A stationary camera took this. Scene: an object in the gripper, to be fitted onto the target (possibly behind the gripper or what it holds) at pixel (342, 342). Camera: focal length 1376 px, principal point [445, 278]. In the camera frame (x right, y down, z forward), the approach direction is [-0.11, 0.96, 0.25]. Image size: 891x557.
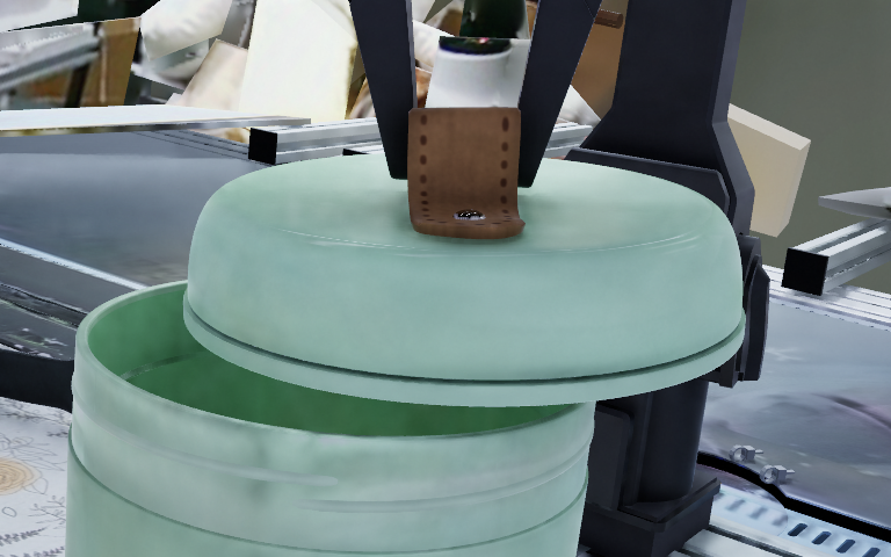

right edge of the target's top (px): [599, 369]
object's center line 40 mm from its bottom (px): [470, 115]
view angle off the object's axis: 74 deg
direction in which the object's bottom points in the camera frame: [-0.03, 0.97, 0.26]
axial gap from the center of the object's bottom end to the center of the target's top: 8.3 mm
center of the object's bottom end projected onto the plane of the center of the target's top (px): [459, 349]
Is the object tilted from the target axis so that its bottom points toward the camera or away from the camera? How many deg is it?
away, 1 deg
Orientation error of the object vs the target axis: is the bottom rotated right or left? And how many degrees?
right, 4 deg
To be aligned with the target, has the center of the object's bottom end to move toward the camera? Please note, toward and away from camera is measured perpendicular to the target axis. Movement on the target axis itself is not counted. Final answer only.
yes
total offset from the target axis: 24.0 mm
